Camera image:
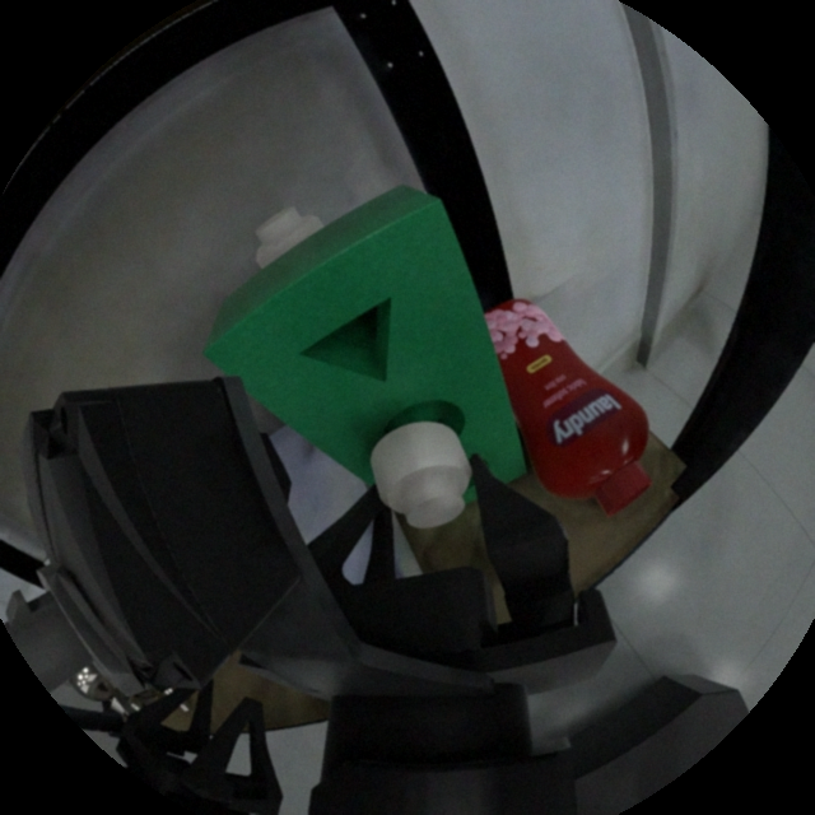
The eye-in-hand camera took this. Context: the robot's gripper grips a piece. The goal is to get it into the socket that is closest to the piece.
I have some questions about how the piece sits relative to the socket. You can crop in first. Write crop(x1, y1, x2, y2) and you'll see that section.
crop(290, 310, 510, 530)
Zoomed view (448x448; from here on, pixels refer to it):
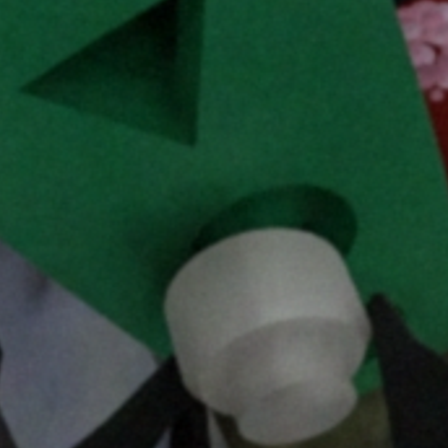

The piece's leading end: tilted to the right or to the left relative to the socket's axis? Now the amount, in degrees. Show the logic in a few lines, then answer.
Leading end at (257, 297)
30 mm back along its center line: (293, 401)
If it were straight, that would be at (298, 405)
The difference has a component of 3.3 px to the left
At about 4.64 px/mm, that's 3.3 / 4.64 = 0.7 mm
Its back end leans asin(0.7 / 30) = 1° that way, so its leading end points to the right
Final answer: 1° right

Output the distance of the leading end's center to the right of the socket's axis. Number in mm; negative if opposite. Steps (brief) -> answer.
Leading end at (257, 297), socket at (274, 251)
Gap along the axis ≈ 12.9 mm
Pushed straight in, it lands at (242, 257)
Its miss has a component of 32.3 px to the left
Scale that way ≈ 3.92 px/mm
Offset = 32.3 / 3.92 = 8.2 mm
Final answer: -8.2

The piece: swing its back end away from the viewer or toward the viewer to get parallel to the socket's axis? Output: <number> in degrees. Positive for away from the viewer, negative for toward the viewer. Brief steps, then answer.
Leading end at (257, 297)
30 mm back along its center line: (293, 401)
If it were straight, that would be at (298, 405)
The difference has a component of 4.6 px toward the viewer
At about 1.74 px/mm, that's 4.6 / 1.74 = 2.6 mm
Its back end leans asin(2.6 / 30) = 5° that way, so its leading end points away from the viewer
Final answer: +5

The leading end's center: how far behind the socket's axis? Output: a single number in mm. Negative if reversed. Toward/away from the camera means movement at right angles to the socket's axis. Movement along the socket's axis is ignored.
-2.5

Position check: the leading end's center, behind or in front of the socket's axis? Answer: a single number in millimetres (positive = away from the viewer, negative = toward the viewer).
-2.5

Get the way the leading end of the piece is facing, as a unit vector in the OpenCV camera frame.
[-0.24, -0.65, 0.72]
